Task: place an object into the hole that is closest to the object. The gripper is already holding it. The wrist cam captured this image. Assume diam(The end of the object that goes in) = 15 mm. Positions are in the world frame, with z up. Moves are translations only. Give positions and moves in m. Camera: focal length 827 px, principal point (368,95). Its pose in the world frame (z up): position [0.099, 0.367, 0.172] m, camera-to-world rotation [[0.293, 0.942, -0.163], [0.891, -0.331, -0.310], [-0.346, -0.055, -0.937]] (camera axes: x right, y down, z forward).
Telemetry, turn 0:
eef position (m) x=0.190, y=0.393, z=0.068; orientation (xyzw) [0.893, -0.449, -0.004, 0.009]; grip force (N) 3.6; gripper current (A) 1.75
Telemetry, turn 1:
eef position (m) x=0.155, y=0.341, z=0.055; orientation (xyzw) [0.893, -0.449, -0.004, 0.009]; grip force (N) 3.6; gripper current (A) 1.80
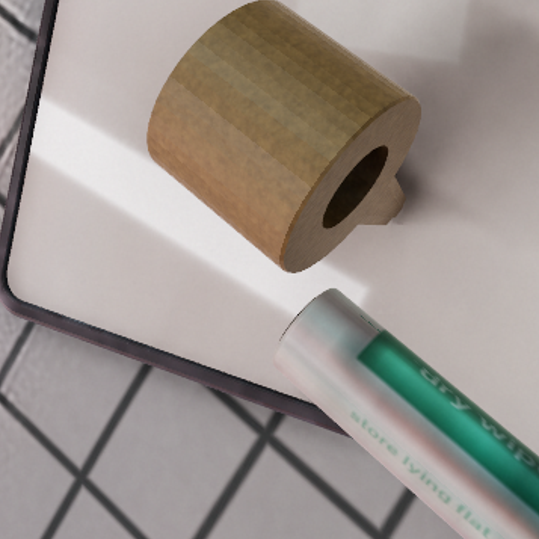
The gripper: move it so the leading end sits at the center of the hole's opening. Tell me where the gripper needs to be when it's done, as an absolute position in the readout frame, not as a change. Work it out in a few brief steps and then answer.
Now at x=0.155, y=0.341, z=0.055
Move by x=-0.019, y=0.006, z=-0.025
x: 0.155 - 0.019 = 0.136
y: 0.341 + 0.006 = 0.347
z: 0.055 - 0.025 = 0.030
Answer: x=0.136, y=0.347, z=0.030
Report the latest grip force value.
3.6 N
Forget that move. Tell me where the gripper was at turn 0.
x=0.190, y=0.393, z=0.068
